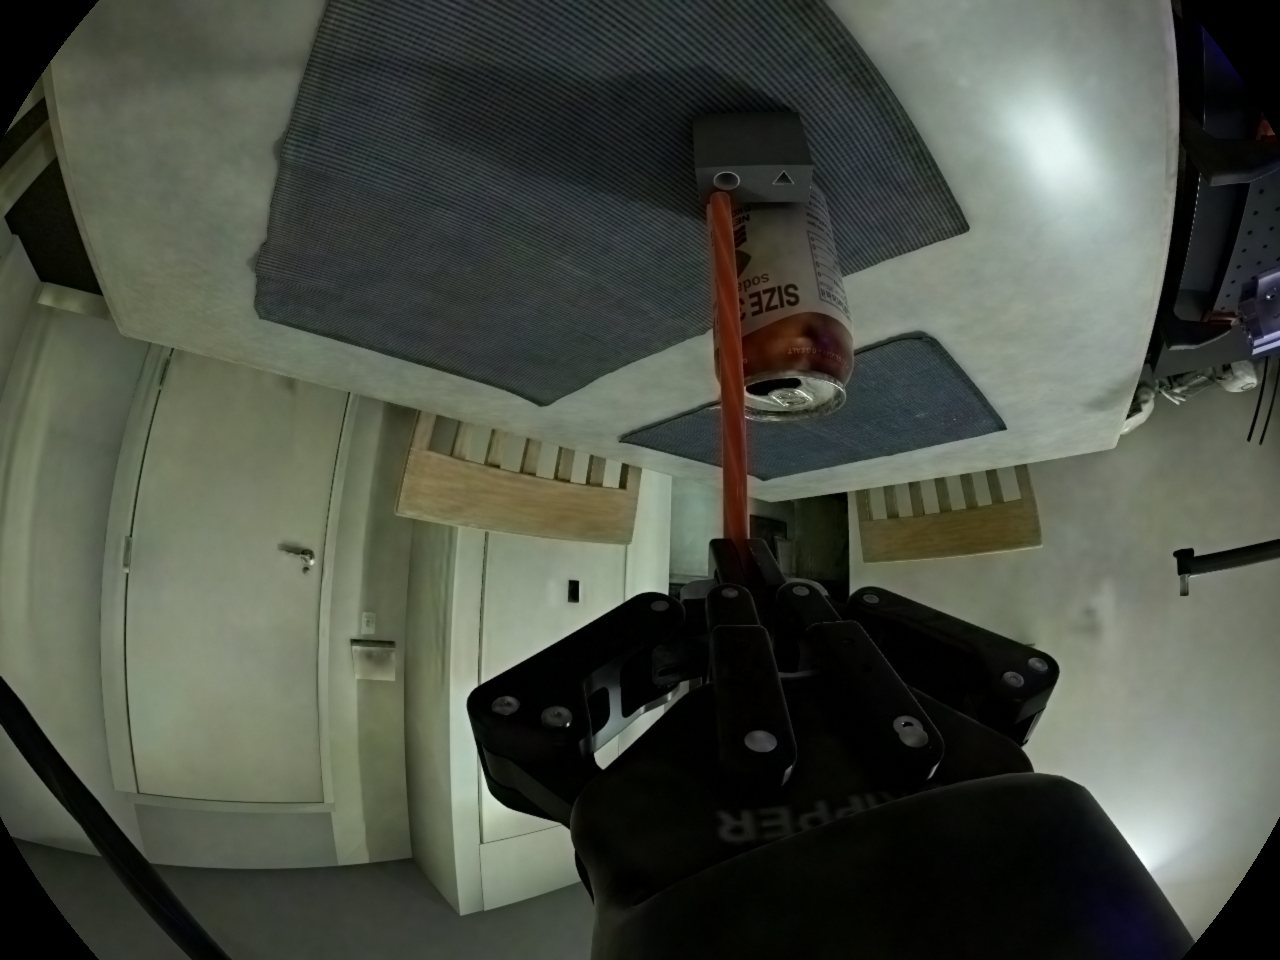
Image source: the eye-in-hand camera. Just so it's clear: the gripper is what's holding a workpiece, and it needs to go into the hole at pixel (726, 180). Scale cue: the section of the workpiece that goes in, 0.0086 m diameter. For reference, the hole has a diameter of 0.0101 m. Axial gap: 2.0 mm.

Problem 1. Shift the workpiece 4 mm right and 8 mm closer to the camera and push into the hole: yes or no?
No. Tilt the workpiece's tail end 4.5° closer to the camera, pivoting on its leading end. Then make that move, and push it straight in.
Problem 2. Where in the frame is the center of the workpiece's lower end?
(719,197)
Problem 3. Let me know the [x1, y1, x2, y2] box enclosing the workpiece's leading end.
[710, 191, 729, 203]
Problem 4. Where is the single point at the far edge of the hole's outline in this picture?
(727,189)
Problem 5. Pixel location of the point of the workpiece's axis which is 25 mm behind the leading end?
(723,241)
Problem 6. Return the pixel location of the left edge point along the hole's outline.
(714,181)
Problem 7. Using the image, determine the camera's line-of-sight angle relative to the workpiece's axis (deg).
49.1
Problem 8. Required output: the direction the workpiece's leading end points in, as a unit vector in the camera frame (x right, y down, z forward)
[0.01, -0.99, 0.15]
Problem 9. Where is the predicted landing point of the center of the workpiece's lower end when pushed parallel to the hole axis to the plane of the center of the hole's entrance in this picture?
(719,194)
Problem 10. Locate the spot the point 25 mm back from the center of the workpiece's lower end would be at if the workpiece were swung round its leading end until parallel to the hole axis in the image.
(722,238)
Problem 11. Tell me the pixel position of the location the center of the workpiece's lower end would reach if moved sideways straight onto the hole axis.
(726,183)
